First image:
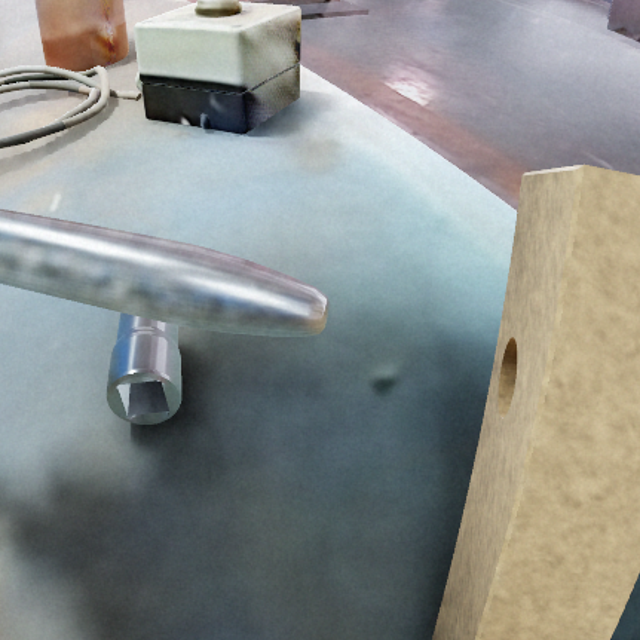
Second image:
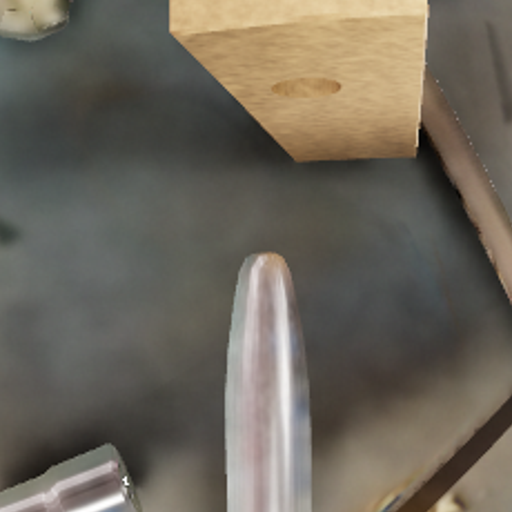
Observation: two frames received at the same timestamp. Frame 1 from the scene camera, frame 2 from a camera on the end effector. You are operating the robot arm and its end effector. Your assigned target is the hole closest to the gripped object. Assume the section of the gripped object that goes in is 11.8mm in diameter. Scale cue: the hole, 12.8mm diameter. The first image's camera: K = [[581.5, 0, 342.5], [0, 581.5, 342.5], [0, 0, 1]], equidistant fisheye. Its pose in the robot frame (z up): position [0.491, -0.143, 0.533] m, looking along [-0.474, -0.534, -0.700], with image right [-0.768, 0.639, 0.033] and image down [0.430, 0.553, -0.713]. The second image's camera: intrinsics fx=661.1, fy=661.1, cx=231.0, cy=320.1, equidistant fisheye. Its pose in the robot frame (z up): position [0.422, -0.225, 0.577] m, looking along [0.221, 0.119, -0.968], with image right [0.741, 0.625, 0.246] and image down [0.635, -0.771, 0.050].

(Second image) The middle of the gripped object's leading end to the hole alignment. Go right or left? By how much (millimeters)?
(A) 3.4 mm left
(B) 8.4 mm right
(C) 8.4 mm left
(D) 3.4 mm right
B
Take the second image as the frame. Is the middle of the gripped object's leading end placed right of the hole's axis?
no
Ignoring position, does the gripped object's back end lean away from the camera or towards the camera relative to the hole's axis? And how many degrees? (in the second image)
5.8° towards
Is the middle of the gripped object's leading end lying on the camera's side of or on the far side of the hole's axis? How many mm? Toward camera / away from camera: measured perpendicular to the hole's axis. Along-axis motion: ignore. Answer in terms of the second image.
3.0 mm to the camera's side
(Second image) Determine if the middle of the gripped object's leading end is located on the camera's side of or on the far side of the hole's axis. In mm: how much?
3.0 mm to the camera's side
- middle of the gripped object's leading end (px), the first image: x=327, y=315
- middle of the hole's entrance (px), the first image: x=507, y=377
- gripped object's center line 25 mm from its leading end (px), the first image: x=188, y=285
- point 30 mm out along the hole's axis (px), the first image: x=318, y=353
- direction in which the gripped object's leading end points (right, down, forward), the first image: [0.97, 0.22, -0.04]
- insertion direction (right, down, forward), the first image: [0.99, 0.13, -0.08]
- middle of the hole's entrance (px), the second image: x=306, y=88
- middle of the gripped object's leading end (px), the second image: x=264, y=254
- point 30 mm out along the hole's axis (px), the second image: x=312, y=253
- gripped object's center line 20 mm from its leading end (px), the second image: x=266, y=371
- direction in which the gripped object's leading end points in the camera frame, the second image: [-0.01, -1.00, 0.04]
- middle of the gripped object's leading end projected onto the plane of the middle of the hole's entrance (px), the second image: x=259, y=85
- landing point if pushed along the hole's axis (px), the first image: x=504, y=338
